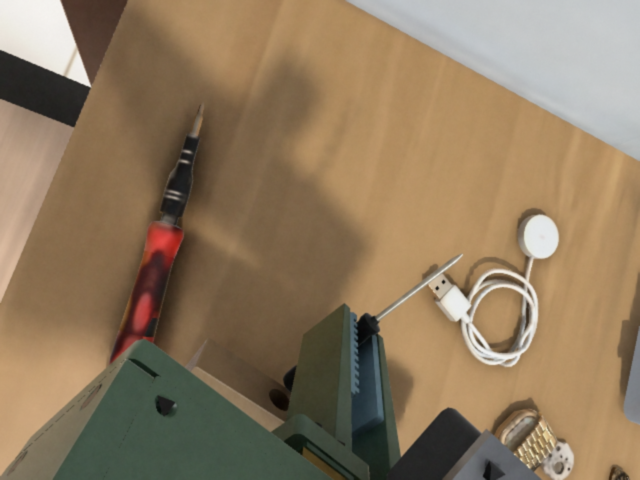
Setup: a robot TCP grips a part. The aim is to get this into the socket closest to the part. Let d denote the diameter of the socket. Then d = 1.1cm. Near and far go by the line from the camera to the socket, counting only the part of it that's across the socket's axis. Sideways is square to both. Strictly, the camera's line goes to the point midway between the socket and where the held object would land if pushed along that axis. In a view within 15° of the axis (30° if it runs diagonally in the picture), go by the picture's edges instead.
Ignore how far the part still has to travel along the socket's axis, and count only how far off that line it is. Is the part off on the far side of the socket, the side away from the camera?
Yes
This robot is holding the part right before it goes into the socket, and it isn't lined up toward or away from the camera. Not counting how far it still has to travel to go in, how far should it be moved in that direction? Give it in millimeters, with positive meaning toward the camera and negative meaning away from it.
+9.4 mm
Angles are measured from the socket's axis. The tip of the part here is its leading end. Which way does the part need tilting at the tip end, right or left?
Right
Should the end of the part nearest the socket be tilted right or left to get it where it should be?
right
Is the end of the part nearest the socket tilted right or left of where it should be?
left
